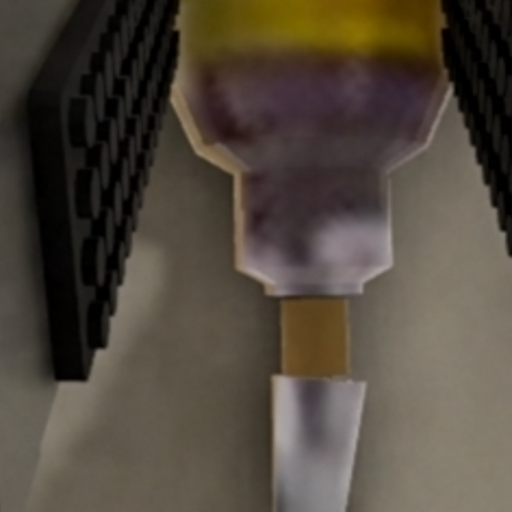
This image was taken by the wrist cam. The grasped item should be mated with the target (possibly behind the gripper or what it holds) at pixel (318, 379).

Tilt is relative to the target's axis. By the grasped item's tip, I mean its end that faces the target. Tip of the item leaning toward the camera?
No

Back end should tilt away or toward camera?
away

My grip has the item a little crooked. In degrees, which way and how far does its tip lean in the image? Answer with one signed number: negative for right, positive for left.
-6°
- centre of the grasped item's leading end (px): (316, 374)
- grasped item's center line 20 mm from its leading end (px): (312, 194)

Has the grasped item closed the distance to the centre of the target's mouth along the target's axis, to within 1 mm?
yes
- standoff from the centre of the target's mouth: 0.6 mm
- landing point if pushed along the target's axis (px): (315, 379)
